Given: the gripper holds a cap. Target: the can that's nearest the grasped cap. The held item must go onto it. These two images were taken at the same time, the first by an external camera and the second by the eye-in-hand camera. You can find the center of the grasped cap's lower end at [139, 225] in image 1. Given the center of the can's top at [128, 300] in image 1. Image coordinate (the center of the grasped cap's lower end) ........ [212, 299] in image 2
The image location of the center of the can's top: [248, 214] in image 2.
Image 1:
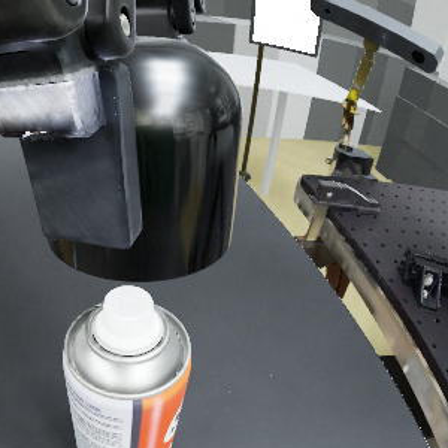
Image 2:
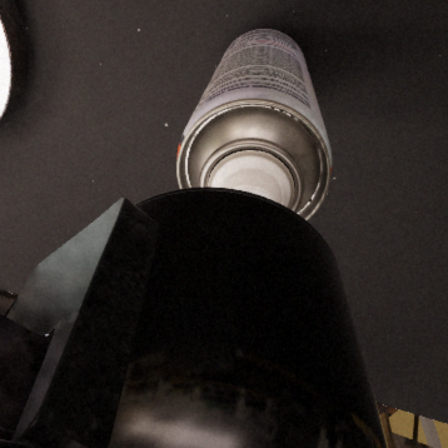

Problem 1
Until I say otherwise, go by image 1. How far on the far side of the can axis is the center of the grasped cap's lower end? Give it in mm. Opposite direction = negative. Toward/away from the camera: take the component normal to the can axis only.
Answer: -4.8

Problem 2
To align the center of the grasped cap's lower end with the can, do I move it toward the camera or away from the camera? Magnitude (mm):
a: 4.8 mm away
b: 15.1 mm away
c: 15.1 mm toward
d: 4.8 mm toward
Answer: a

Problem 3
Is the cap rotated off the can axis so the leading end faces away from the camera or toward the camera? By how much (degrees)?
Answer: 3° toward

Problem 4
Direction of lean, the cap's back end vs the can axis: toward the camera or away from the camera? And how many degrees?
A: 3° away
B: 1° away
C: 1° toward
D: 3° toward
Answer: A

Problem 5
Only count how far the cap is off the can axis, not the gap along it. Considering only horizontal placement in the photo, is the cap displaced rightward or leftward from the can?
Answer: It's displaced rightward.

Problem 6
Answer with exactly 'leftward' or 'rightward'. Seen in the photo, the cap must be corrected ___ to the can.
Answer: leftward
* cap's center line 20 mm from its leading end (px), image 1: [137, 161]
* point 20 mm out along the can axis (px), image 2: [243, 257]
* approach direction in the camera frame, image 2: [0.10, -0.54, 0.84]
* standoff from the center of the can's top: 35.3 mm
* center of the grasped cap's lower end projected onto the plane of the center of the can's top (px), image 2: [228, 211]
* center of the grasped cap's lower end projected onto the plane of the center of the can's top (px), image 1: [135, 311]
